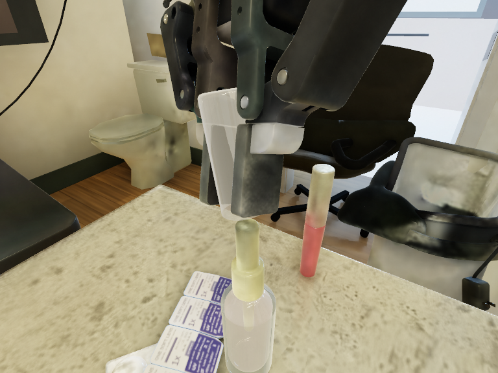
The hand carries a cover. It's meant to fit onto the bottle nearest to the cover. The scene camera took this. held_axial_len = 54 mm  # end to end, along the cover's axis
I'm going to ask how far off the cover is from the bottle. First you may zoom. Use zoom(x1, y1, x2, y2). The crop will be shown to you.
zoom(150, 110, 310, 270)
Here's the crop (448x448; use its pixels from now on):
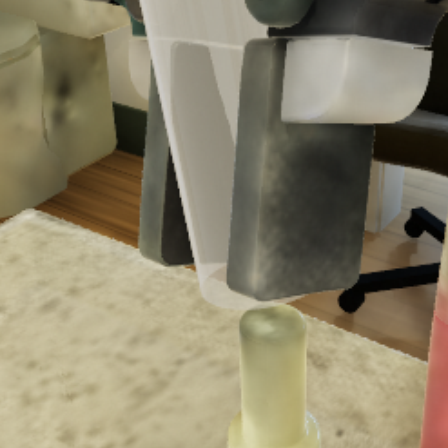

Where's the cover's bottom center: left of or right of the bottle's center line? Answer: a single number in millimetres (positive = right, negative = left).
-1.6

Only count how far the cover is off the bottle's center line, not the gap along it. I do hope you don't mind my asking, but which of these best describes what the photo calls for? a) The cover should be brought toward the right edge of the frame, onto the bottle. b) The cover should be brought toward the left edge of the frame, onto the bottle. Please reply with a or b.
a

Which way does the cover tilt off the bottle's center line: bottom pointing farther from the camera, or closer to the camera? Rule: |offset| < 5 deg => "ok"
closer

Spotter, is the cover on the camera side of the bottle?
Yes

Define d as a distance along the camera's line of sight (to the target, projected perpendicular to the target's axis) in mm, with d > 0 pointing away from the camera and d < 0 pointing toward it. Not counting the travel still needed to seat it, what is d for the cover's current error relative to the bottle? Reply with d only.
-1.0

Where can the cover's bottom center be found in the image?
(263, 279)

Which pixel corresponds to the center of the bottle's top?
(272, 320)

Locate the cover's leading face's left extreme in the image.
(200, 288)

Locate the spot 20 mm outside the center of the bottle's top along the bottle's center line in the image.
(272, 223)

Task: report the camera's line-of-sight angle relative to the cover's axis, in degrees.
65 deg

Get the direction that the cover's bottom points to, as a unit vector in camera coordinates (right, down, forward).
[0.15, 0.92, 0.35]

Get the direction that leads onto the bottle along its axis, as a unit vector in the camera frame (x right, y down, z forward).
[0.00, 0.86, 0.52]

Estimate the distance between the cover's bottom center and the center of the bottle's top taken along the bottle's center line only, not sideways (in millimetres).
9.5 mm

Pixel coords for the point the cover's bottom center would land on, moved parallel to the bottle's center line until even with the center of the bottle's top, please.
(263, 324)
